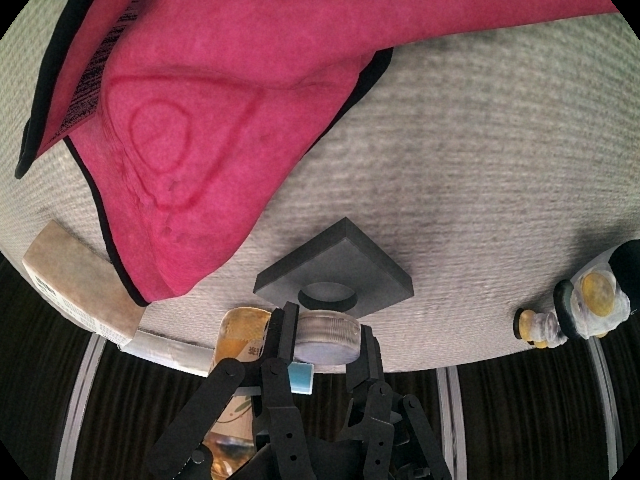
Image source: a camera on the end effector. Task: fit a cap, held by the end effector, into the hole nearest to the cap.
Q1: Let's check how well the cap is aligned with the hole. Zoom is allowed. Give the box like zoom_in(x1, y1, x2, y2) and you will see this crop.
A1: zoom_in(240, 210, 400, 370)
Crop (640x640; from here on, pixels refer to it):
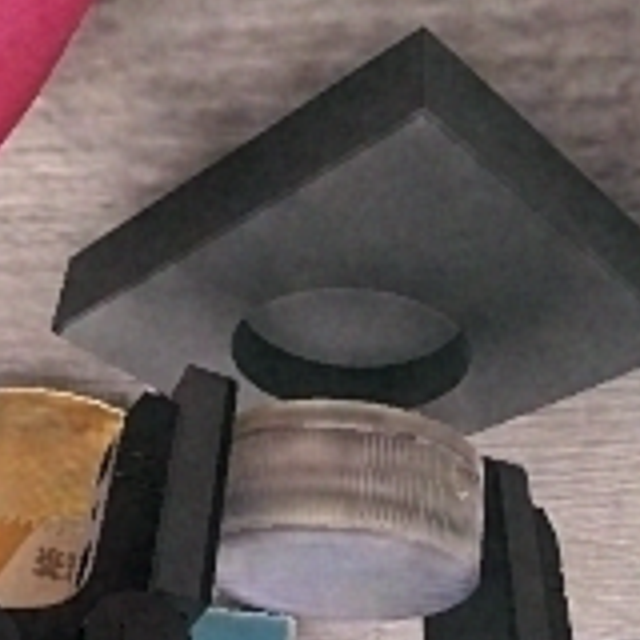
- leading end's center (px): (343, 466)
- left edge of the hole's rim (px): (230, 350)
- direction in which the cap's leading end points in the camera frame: [0.09, -0.70, 0.71]
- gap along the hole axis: 27.8 mm
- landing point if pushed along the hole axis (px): (352, 309)
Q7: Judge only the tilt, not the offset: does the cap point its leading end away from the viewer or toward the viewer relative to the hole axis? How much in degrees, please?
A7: 0 degrees
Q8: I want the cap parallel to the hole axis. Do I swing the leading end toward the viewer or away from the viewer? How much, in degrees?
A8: 0 degrees
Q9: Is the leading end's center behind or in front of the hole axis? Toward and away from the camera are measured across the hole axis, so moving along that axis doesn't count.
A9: in front
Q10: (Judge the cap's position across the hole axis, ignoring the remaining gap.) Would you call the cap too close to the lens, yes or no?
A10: Yes
